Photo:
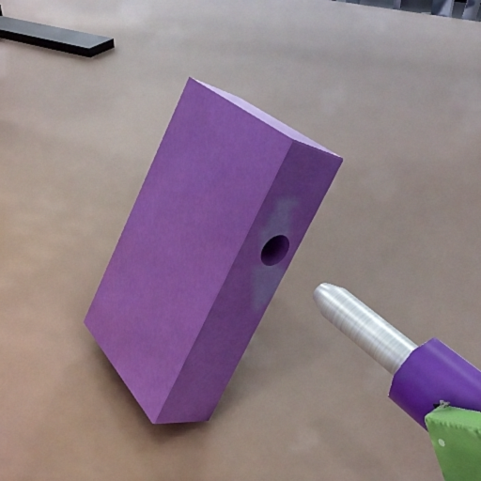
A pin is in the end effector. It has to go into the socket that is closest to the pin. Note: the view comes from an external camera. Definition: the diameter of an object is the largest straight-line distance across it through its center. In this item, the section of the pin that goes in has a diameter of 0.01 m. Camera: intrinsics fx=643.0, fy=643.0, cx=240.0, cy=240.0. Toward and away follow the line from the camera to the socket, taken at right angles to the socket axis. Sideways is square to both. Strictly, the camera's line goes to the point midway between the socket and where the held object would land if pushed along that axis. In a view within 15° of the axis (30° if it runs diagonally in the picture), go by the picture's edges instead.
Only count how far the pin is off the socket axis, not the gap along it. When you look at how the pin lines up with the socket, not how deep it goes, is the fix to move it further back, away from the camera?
No
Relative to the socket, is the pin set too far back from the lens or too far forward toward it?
Too far back from the lens, 1.9 mm.
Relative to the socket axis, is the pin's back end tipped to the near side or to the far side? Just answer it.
far side
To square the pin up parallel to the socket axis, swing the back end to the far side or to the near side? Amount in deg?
4° to the near side
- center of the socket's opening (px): [275, 250]
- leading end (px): [320, 291]
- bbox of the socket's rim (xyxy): [260, 235, 289, 265]
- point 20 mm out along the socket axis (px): [315, 284]
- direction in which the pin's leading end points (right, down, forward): [-0.60, -0.50, 0.63]
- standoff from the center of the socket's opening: 0.0214 m
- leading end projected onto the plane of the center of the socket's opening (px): [276, 255]
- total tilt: 4°
